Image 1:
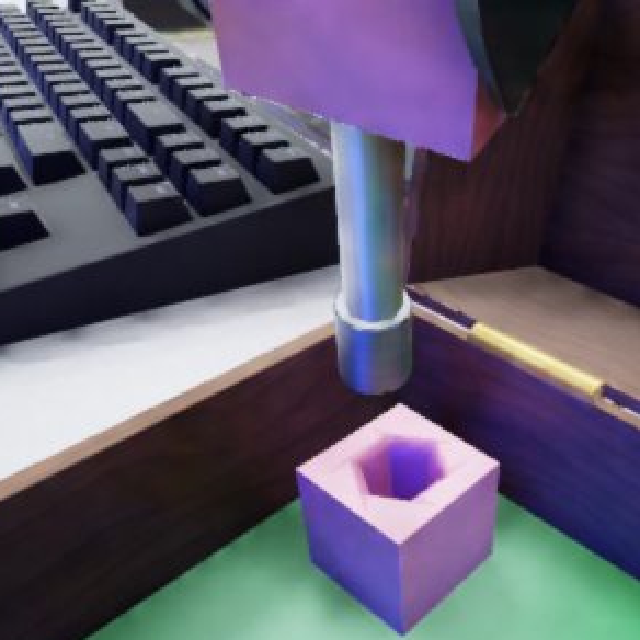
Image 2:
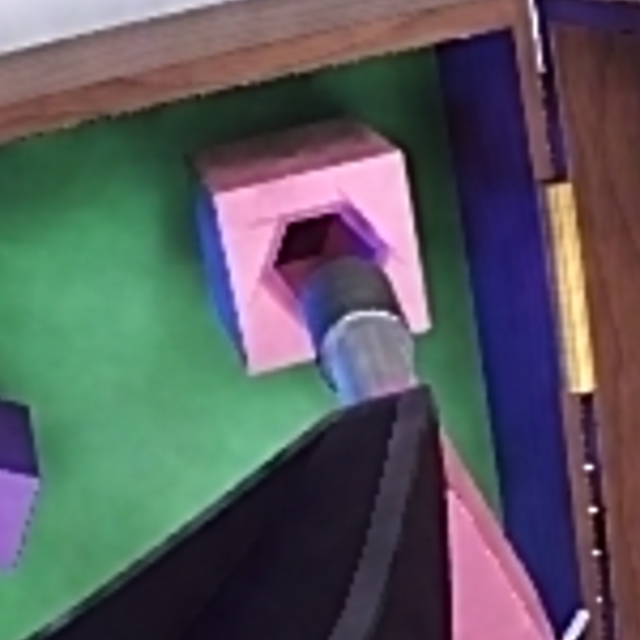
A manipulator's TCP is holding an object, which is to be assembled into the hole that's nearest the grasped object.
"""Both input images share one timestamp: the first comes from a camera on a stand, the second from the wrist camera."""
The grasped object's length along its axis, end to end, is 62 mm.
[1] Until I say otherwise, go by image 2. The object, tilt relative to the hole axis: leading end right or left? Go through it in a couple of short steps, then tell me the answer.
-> Leading end at (347, 298)
50 mm back along its center line: (436, 550)
If it were straight, that would be at (484, 464)
The difference has a component of 41.1 px left
At about 10.33 px/mm, that's 41.1 / 10.33 = 4.0 mm
Its back end leans asin(4.0 / 50) = 5° that way, so its leading end points right
So: Right

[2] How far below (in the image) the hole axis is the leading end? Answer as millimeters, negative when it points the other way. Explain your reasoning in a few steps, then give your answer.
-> Leading end at (347, 298), hole at (325, 264)
Gap along the axis ≈ 21.1 mm
Pushed straight in, it lands at (307, 250)
Its miss has a component of 15.5 px up in the image
Scale that way ≈ 7.17 px/mm
Offset = 15.5 / 7.17 = 2.2 mm
So: -2.2

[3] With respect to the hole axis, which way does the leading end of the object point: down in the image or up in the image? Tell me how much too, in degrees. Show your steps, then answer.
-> Leading end at (347, 298)
50 mm back along its center line: (436, 550)
If it were straight, that would be at (484, 464)
The difference has a component of 85.9 px down in the image
At about 9.77 px/mm, that's 85.9 / 9.77 = 8.8 mm
Its back end leans asin(8.8 / 50) = 10° that way, so its leading end points up in the image
So: 10° up
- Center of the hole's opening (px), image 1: (399, 465)
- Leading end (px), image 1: (375, 369)
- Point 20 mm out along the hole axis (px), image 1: (395, 376)
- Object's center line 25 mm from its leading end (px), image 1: (371, 241)
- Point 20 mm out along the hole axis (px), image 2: (363, 310)
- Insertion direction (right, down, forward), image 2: [-0.22, -0.38, 0.90]
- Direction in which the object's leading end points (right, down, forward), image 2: [-0.14, -0.54, 0.83]
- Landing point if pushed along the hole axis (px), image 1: (381, 464)

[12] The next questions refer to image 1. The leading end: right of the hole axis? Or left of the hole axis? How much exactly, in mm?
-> 3.2 mm left

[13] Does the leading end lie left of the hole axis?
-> Yes

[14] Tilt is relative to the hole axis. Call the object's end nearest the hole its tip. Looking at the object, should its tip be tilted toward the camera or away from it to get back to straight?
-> toward
